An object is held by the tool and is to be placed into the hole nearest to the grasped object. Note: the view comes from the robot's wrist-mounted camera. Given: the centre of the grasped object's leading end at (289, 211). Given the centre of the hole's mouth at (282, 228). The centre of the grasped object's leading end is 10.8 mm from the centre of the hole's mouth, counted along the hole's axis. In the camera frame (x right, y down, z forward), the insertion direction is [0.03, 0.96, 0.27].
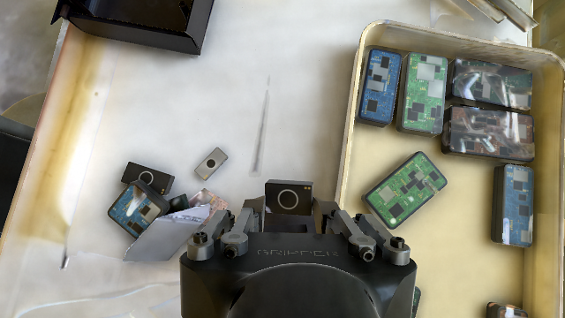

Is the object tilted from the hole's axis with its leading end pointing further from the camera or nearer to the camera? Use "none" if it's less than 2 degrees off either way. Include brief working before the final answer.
If it were straight, the object would be seen about 64° from end-on
It's seen about 69° from end-on
Its rear end leans 69 - 64 = 5° further from the camera, so its leading end points nearer to the camera
Answer: Nearer
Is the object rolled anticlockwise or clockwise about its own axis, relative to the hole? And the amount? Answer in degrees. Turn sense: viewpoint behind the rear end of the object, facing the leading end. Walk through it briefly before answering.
Across its leading end, its midline runs from (266, 210) to (312, 213)
Matched to the hole, that would run from (266, 212) to (312, 211)
So it's rolled about 13° clockwise
Answer: Clockwise, 13 degrees
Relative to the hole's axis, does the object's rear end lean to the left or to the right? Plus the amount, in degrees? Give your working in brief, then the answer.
Leading end at (289, 211)
20 mm back along its center line: (289, 187)
If it were straight, that would be at (288, 187)
The difference has a component of 0.7 px to the right
At about 1.32 px/mm, that's 0.7 / 1.32 = 0.5 mm
Its rear end leans asin(0.5 / 20) = 1° that way, so its leading end points to the left
Answer: Right, 1 degree
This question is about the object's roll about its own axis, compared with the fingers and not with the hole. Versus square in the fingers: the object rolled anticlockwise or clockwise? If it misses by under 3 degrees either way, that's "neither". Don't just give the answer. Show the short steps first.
Across its leading end, its midline runs from (266, 210) to (312, 213)
Square in the fingers, that would run from (266, 212) to (312, 211)
So it's rolled about 13° clockwise
Answer: Clockwise
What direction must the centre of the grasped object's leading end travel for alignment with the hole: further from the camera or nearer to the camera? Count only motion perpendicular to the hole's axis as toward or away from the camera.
Nearer
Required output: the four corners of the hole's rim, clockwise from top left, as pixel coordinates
(259, 225), (306, 224), (307, 231), (258, 233)
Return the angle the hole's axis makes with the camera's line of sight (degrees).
61 degrees
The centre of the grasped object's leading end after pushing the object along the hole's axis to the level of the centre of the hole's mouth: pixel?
(289, 224)
